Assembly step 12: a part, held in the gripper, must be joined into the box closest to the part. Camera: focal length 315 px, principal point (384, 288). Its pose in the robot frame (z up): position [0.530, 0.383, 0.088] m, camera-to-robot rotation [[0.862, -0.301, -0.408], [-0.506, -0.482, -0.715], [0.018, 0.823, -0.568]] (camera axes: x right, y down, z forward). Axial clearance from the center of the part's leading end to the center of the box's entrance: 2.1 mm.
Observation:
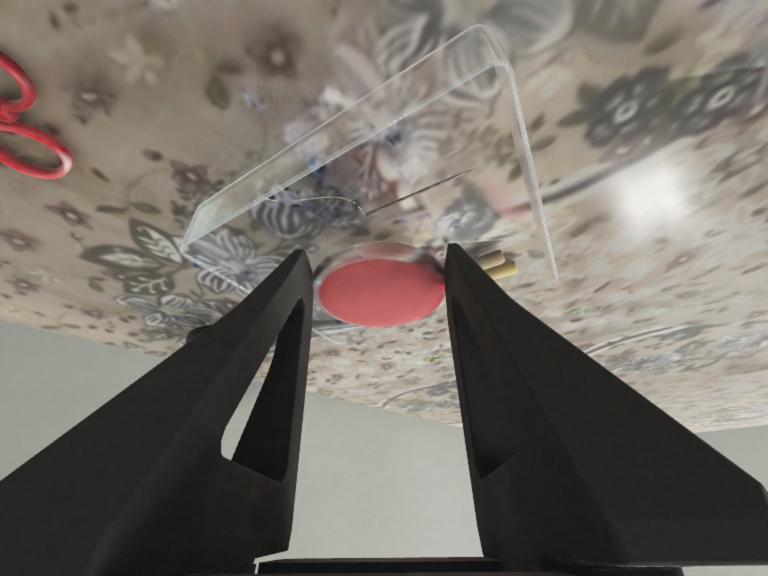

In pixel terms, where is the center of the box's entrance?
(382, 267)
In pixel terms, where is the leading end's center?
(379, 284)
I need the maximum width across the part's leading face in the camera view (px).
134
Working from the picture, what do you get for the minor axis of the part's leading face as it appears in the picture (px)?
77
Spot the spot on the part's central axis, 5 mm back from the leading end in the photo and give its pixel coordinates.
(379, 296)
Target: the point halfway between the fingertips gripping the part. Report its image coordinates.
(377, 260)
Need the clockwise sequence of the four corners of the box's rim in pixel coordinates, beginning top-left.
(177, 250), (505, 58), (556, 281), (337, 344)
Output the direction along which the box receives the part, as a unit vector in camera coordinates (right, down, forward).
[-0.02, -0.82, 0.57]
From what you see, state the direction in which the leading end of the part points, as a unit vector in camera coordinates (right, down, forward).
[-0.03, -0.83, 0.56]
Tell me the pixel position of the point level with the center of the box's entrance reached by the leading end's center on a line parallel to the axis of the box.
(379, 279)
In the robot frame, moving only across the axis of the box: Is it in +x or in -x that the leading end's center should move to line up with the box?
+x
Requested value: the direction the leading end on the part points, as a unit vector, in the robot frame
[0.00, 0.01, -1.00]
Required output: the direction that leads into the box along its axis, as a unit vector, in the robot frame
[0.00, 0.00, -1.00]
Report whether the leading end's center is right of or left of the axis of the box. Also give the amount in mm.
1.3 mm left
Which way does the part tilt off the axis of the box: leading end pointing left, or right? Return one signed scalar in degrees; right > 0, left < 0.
-1
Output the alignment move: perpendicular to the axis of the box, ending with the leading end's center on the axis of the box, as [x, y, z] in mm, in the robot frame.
[4.7, 5.6, 0.0]
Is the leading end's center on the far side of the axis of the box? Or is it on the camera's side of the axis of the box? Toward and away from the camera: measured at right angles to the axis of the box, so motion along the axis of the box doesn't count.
Far side
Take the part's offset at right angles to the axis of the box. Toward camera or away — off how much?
7.2 mm away from the camera.
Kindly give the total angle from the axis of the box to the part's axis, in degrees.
1
